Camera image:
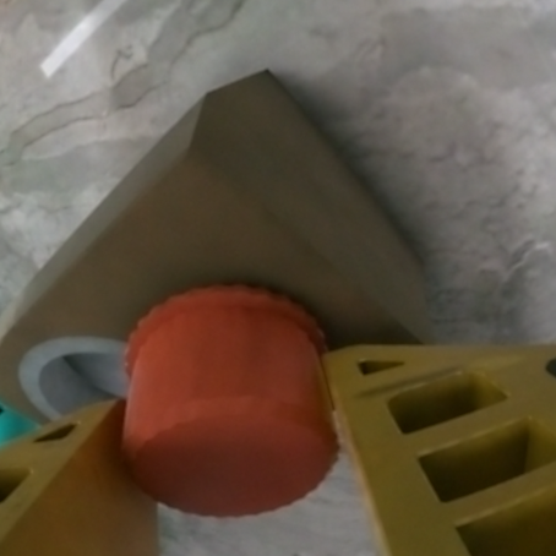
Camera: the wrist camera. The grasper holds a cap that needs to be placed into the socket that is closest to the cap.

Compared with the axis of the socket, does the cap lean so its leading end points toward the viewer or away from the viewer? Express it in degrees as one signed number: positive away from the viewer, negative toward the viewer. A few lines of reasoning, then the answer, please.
If it were straight, the cap would be seen about 54° from end-on
It's seen about 46° from end-on
Its back end leans 54 - 46 = 8° toward the viewer, so its leading end points away from the viewer
So: 8
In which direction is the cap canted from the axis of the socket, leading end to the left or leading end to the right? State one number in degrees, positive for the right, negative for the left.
-6
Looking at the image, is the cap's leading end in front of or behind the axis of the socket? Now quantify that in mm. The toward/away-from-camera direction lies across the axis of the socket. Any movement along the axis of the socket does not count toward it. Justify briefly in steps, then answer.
Leading end at (226, 364), socket at (118, 404)
Gap along the axis ≈ 4.3 mm
Pushed straight in, it lands at (228, 344)
Its miss has a component of 80.0 px toward the viewer
Scale that way ≈ 2.91 px/mm
Offset = 80.0 / 2.91 = 27.5 mm
So: In front, 27.5 mm
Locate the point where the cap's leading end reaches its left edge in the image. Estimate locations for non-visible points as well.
(125, 351)
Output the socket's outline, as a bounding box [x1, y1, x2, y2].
[38, 352, 202, 444]
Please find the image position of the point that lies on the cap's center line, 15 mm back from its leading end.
(230, 438)
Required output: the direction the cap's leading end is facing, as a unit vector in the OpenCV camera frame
[-0.01, -0.51, 0.86]
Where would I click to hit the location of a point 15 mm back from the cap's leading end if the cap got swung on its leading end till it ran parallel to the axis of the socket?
(216, 445)
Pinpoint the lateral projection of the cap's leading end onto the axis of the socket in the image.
(113, 421)
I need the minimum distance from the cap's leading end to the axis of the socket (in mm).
32.8 mm
